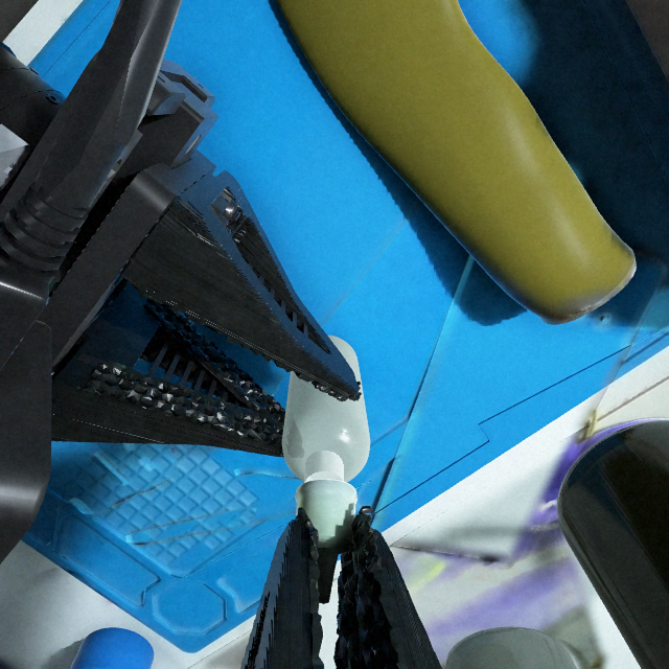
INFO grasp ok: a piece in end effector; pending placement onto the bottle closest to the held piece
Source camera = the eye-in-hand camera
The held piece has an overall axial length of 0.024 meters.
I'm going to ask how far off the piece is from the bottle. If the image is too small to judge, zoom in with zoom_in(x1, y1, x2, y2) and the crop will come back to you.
zoom_in(220, 400, 470, 650)
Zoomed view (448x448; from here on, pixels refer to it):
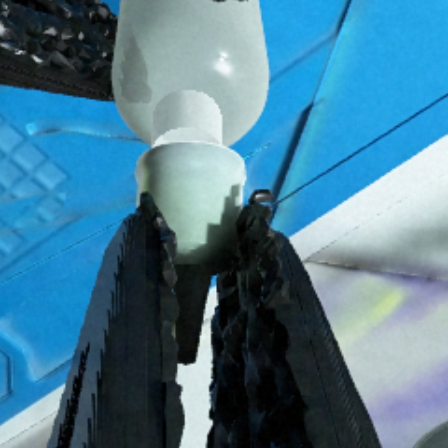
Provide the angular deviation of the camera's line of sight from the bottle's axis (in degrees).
39 deg
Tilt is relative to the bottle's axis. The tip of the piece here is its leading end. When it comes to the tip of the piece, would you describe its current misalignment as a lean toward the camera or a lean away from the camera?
Toward
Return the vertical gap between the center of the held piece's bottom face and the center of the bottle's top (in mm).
10.6 mm
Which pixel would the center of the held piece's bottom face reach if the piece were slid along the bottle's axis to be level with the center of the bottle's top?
(190, 117)
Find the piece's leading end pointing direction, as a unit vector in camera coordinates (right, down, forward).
[0.01, -0.73, 0.68]
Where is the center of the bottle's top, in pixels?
(186, 157)
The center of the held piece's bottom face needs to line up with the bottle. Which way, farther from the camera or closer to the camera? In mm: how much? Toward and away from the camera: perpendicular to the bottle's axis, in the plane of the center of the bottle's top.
Farther, 7.0 mm
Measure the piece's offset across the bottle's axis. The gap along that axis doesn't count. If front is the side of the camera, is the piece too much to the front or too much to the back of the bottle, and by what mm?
Too much to the front, 7.0 mm.
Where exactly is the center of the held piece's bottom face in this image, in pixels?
(190, 166)
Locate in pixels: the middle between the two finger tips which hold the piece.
(194, 227)
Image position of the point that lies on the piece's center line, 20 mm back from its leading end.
(187, 326)
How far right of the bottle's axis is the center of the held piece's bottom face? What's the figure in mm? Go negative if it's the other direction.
+0.5
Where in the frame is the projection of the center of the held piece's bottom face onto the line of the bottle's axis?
(186, 208)
